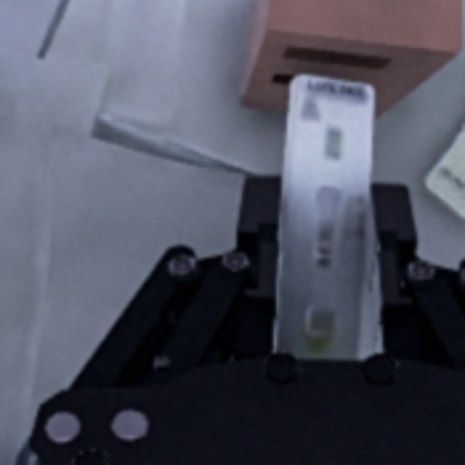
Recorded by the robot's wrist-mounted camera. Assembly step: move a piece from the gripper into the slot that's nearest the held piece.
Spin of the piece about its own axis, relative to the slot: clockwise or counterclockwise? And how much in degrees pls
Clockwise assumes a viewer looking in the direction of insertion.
clockwise, 8°

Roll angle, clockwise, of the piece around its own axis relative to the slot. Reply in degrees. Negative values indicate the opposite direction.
8

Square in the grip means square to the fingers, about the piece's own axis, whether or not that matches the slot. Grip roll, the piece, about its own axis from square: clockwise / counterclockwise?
clockwise

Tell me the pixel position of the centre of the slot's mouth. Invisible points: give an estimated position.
x=336, y=58

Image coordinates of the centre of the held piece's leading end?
x=333, y=81

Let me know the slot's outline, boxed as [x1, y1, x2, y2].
[281, 45, 393, 69]

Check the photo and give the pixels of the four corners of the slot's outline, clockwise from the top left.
x=287, y=45, x=393, y=58, x=382, y=69, x=281, y=57

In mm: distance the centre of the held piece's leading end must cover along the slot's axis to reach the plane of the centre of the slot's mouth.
6 mm

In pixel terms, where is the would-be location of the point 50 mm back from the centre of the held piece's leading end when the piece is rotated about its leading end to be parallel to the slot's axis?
x=317, y=291

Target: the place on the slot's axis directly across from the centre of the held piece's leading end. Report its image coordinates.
x=335, y=81

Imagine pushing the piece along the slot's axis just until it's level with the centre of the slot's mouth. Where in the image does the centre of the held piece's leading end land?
x=334, y=58
